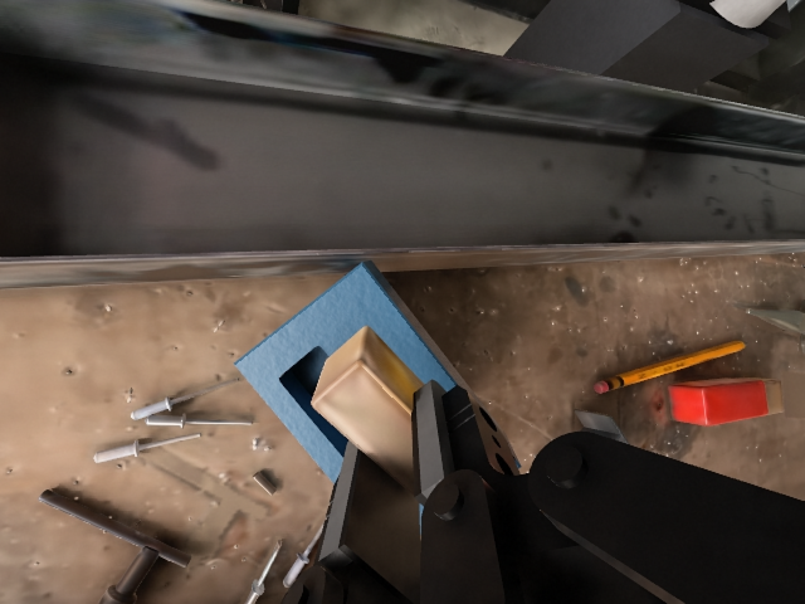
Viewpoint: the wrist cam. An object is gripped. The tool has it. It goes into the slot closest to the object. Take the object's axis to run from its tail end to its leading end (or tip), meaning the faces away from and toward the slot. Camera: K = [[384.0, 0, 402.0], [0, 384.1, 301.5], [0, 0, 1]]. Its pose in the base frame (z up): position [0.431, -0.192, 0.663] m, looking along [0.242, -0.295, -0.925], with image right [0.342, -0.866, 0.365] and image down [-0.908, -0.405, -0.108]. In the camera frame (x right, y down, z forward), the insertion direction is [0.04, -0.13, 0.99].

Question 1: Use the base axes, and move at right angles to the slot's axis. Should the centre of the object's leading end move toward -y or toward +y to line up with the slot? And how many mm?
12.3 mm +y
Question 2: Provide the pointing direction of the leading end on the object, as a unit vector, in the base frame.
[0.53, -0.13, -0.84]
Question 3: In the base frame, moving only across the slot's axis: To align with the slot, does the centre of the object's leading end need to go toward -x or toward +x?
-x
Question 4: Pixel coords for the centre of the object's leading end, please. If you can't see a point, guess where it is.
(412, 409)
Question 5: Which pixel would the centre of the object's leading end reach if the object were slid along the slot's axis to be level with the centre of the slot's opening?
(413, 378)
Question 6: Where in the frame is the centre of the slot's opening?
(349, 425)
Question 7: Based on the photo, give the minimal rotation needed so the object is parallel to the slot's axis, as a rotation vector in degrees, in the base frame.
[-7, 9, -5]
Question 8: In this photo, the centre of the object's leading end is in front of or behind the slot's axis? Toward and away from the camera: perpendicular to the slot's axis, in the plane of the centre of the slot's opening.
In front
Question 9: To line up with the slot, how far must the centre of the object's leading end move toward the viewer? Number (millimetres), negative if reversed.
-23.4
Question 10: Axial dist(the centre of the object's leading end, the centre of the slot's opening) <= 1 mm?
No
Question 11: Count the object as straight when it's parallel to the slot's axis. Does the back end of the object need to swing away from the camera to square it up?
No
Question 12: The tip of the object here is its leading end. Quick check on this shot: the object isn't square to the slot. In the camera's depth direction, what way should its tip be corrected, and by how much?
Away from the camera, 11°
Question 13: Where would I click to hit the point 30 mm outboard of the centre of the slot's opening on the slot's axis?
(332, 470)
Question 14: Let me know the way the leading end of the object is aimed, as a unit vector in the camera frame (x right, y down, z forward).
[-0.02, -0.34, 0.94]
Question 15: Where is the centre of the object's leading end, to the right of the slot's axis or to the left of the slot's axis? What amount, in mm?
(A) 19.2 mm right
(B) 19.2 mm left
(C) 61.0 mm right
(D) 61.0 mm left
A
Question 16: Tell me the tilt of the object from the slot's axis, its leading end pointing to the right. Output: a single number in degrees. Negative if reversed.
-6
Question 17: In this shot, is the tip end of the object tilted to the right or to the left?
It's tilted to the left.
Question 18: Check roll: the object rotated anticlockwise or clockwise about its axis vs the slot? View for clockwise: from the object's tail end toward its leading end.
Anticlockwise
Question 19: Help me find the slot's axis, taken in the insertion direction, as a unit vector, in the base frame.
[0.37, -0.27, -0.89]
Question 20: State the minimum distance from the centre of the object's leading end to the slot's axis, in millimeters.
30.2
